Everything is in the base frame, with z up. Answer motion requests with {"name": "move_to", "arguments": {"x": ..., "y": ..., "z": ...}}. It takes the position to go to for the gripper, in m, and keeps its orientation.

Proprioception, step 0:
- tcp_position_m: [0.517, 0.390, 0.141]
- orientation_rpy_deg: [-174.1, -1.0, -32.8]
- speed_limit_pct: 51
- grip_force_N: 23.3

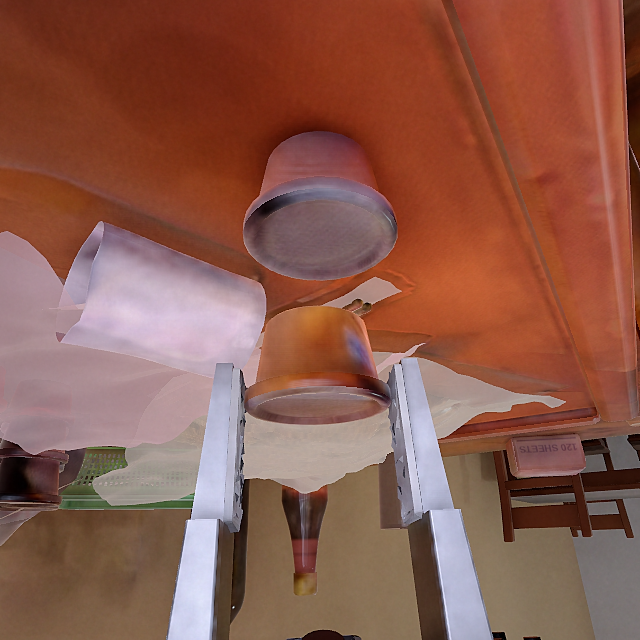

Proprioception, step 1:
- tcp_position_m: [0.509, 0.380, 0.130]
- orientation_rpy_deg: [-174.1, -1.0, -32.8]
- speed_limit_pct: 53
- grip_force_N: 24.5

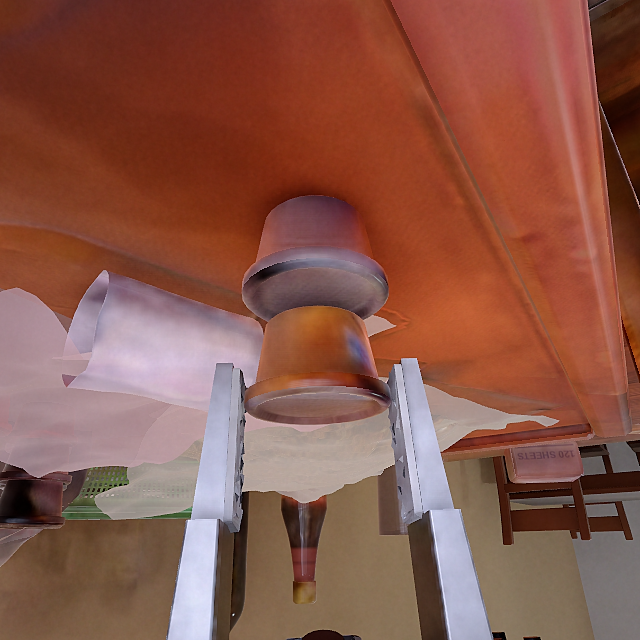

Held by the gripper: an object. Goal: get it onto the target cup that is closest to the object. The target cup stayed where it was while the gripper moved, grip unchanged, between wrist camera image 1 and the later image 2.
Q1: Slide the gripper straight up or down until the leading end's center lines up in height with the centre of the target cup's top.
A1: {"name": "move_to", "arguments": {"x": 0.509, "y": 0.380, "z": 0.128}}
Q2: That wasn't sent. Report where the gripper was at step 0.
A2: [0.517, 0.390, 0.141]
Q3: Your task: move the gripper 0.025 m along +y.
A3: {"name": "move_to", "arguments": {"x": 0.509, "y": 0.405, "z": 0.130}}
